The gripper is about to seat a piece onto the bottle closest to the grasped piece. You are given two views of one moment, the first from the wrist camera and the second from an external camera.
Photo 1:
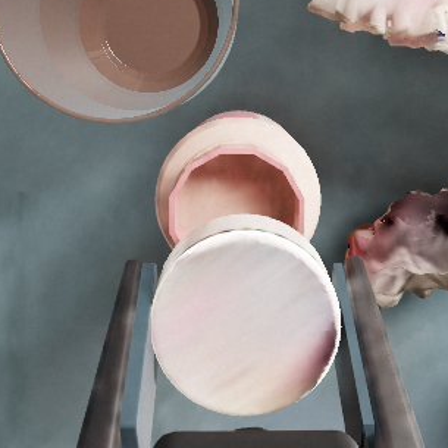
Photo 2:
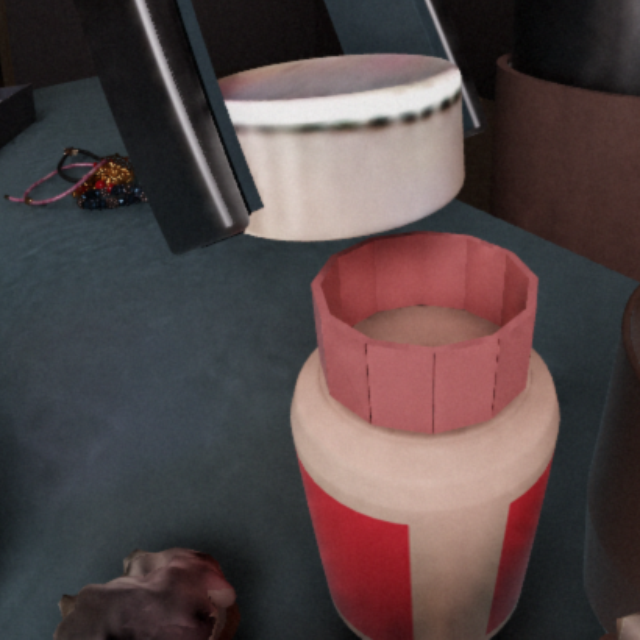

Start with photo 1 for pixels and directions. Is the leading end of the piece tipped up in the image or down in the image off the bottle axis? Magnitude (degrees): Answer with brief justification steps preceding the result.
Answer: Leading end at [243, 296]
10 mm back along its center line: [244, 312]
If it were straight, that would be at [243, 309]
The difference has a component of 3.1 px down in the image
At about 4.37 px/mm, that's 3.1 / 4.37 = 0.7 mm
Its rear end leans asin(0.7 / 10) = 4° that way, so its leading end points up in the image
So: 4° up

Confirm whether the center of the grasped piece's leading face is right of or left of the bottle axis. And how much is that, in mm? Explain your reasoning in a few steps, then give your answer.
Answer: Leading end at [243, 296], bottle at [237, 215]
Gap along the axis ≈ 11.2 mm
Pushed straight on, it lands at [244, 283]
Its miss has a component of 7.0 px right
Scale that way ≈ 3.94 px/mm
Offset = 7.0 / 3.94 = 1.8 mm
So: 1.8 mm right

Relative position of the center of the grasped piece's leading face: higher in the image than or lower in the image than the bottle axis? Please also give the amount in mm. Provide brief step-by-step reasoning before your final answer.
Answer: Leading end at [243, 296], bottle at [237, 215]
Gap along the axis ≈ 11.2 mm
Pushed straight on, it lands at [244, 283]
Its miss has a component of 67.8 px down in the image
Scale that way ≈ 3.89 px/mm
Offset = 67.8 / 3.89 = 17.4 mm
So: 17.4 mm lower

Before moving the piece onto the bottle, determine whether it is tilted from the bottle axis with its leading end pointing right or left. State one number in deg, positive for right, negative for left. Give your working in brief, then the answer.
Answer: Leading end at [243, 296]
10 mm back along its center line: [244, 312]
If it were straight, that would be at [243, 309]
The difference has a component of 1.0 px right
At about 4.45 px/mm, that's 1.0 / 4.45 = 0.2 mm
Its rear end leans asin(0.2 / 10) = 1° that way, so its leading end points left
So: -1
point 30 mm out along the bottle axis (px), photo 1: [235, 240]
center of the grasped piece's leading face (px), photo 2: [338, 188]
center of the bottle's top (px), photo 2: [425, 282]
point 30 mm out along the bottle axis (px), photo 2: [427, 89]
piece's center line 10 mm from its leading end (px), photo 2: [331, 129]
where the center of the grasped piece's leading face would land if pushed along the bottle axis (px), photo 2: [341, 249]
